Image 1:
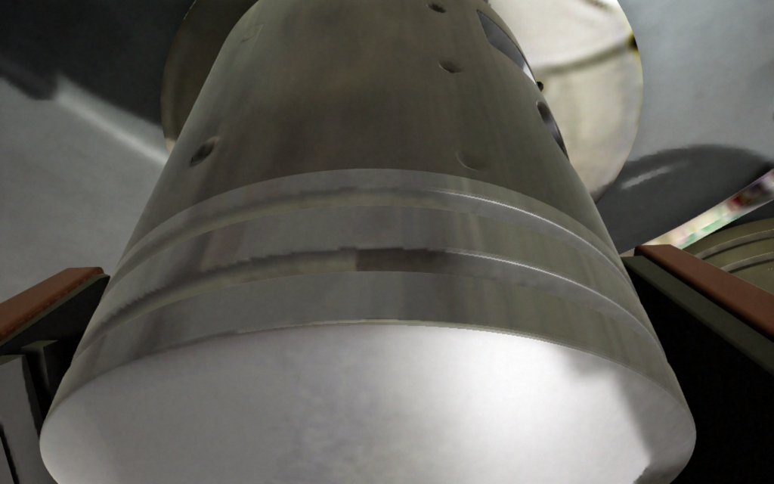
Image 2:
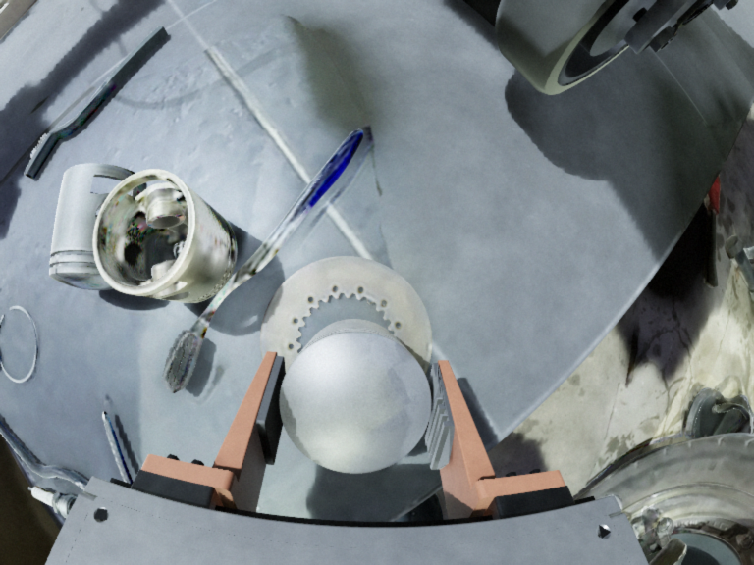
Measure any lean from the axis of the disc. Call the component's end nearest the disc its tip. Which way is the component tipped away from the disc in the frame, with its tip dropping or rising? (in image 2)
rising

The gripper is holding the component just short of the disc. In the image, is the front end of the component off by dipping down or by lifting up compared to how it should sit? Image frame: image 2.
up

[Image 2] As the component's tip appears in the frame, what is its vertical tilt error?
Tip tilted up

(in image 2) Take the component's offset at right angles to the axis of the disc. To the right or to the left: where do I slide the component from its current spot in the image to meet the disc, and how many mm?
To the left, 5 mm

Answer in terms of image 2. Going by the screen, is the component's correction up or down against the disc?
The correction is up on the screen.

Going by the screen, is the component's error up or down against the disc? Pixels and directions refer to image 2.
The error is down on the screen.

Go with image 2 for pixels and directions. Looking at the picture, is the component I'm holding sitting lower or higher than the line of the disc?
lower
